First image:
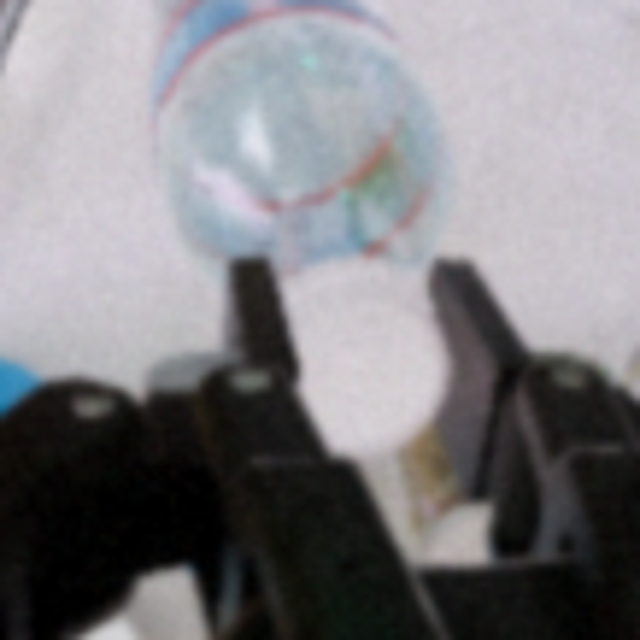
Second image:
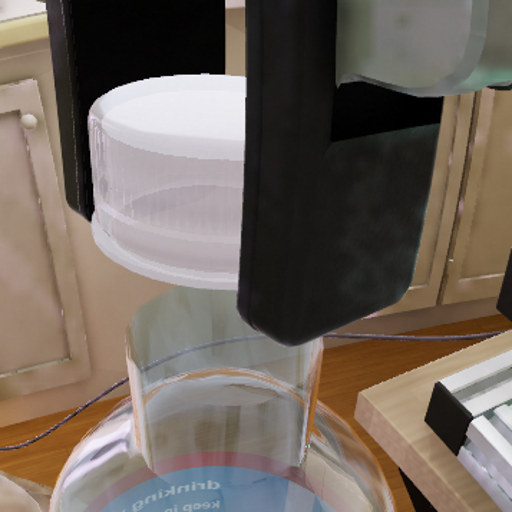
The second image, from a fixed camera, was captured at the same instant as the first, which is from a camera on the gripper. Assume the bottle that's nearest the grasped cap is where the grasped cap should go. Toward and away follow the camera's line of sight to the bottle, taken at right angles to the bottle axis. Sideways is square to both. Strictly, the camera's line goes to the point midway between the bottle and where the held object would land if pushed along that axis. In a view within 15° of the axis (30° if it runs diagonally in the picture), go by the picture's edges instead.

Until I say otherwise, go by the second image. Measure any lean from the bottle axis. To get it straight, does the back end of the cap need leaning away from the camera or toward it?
Toward the camera
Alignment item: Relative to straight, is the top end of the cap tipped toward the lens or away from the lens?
The top end is tipped 5° away from the lens.
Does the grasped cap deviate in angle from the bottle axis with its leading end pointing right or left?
Left
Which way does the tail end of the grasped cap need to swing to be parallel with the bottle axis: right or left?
Left
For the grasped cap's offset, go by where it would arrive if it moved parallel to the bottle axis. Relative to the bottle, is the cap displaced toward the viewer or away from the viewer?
Away from the viewer
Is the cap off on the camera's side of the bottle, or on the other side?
the other side
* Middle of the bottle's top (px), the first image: [349, 302]
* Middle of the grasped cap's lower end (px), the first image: [347, 337]
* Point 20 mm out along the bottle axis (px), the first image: [370, 372]
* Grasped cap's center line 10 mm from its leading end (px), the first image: [357, 369]
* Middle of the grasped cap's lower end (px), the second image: [216, 226]
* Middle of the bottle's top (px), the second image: [223, 335]
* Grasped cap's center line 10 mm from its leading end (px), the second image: [216, 145]
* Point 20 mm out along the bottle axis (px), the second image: [217, 191]
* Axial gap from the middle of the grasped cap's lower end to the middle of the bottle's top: 13.5 mm
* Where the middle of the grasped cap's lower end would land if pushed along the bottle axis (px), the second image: [220, 317]
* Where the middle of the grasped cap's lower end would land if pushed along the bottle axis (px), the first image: [333, 291]
